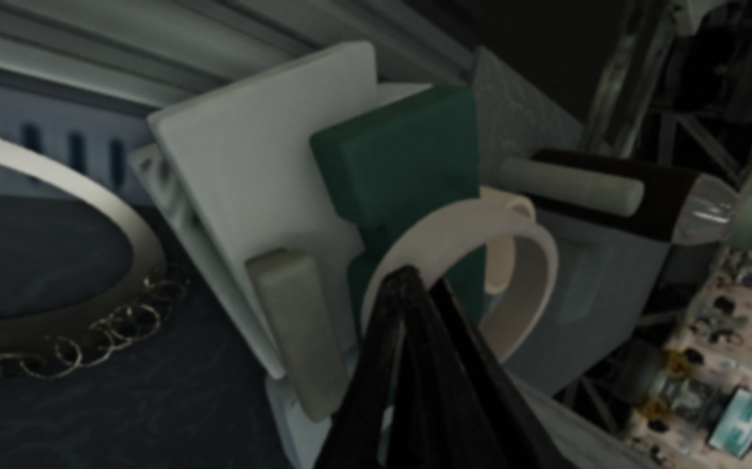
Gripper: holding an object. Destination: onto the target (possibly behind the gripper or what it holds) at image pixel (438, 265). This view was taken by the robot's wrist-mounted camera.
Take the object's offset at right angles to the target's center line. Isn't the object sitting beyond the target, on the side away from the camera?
No
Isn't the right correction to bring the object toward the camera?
No
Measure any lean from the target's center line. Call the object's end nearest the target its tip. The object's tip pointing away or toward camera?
away
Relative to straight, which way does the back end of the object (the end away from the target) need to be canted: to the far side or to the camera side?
Far side
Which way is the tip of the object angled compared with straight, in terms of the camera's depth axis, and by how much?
Away from the camera, 5°
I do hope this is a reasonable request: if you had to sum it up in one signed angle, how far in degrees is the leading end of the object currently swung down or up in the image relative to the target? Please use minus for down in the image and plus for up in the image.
+12°
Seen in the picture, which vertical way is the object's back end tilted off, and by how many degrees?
Down, 12°
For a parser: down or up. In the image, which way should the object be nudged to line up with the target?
up
